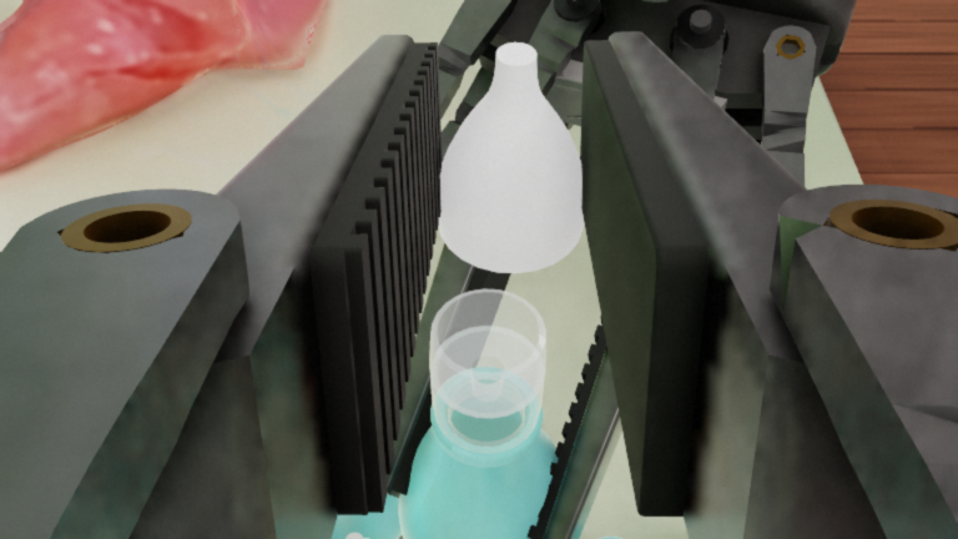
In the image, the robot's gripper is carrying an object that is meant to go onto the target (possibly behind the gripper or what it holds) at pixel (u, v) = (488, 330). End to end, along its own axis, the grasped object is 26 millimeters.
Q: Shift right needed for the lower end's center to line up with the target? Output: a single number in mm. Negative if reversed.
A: -2.9
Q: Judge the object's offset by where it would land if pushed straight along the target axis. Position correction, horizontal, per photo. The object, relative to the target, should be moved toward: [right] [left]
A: Left
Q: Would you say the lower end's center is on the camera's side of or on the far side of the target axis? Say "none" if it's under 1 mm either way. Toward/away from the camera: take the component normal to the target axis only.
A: camera's side
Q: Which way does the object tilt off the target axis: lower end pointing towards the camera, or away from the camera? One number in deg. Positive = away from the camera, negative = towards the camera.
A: 0
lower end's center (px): [510, 219]
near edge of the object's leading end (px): [509, 274]
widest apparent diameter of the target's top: 116 px
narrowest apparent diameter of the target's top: 91 px
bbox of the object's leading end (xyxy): [436, 170, 583, 274]
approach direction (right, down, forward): [0.00, 0.68, 0.74]
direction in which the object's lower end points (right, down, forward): [0.00, 0.67, 0.74]
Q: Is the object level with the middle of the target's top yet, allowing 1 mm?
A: no
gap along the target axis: 32.8 mm
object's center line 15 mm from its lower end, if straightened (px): [513, 130]
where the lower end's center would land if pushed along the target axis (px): [505, 366]
